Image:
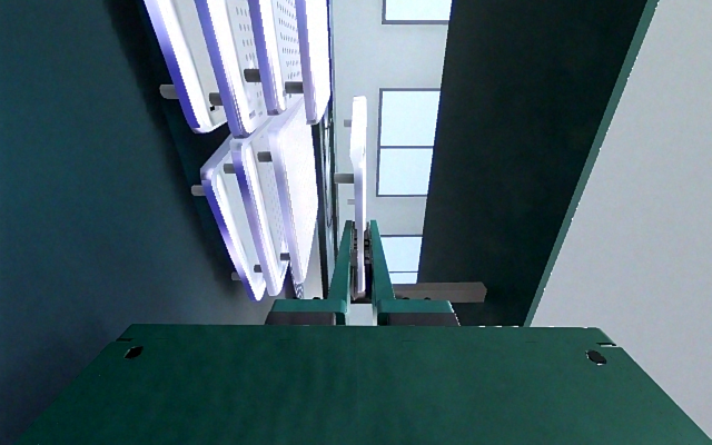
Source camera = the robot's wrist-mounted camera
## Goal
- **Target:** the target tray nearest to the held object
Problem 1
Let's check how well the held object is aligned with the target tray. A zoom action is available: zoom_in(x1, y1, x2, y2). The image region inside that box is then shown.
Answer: zoom_in(110, 0, 520, 410)
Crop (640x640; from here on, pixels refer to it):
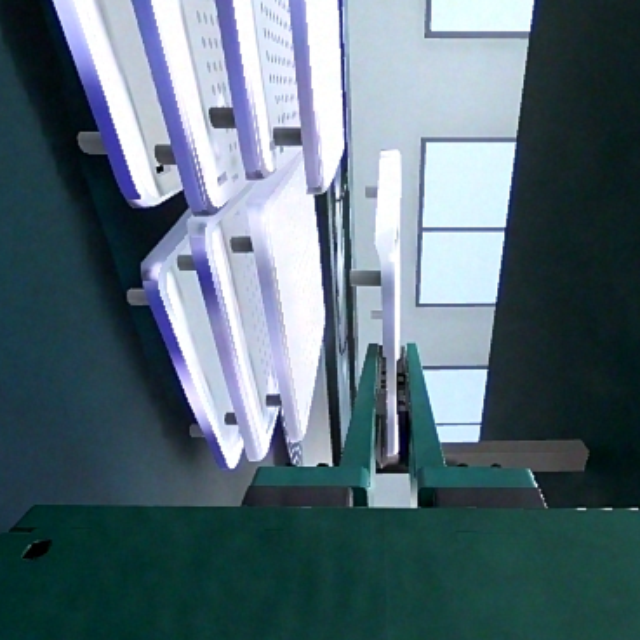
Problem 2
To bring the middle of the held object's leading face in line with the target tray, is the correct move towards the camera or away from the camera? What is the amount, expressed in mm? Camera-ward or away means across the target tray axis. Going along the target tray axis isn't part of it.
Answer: Hard to tell from this view: somewhere between 12.0 mm towards and 11.0 mm away. A closer look or another angle would help.
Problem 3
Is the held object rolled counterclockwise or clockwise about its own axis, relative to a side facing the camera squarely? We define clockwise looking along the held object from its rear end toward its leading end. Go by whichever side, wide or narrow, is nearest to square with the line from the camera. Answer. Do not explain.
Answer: counterclockwise
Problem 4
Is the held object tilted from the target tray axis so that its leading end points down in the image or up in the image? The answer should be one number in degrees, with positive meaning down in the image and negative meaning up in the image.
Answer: -1
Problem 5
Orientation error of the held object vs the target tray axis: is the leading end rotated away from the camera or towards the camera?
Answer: away
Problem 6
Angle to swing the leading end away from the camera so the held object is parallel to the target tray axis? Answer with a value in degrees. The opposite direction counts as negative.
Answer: -3
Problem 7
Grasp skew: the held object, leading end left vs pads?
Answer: yes
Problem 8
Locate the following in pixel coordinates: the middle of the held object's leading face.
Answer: [364, 301]
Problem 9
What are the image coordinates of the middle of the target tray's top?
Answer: [307, 287]
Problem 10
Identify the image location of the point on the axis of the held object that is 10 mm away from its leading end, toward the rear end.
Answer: [383, 301]
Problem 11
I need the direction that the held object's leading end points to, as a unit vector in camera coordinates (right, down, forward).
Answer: [-1.00, -0.01, 0.04]
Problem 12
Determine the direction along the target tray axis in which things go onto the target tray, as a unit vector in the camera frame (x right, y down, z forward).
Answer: [-1.00, 0.01, -0.02]
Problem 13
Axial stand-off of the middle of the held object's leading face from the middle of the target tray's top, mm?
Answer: 30.0 mm
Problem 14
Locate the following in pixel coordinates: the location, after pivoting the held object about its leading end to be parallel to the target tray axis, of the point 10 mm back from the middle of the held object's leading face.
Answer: [383, 301]
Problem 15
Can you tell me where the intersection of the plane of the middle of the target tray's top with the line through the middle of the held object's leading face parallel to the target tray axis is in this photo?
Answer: [305, 301]
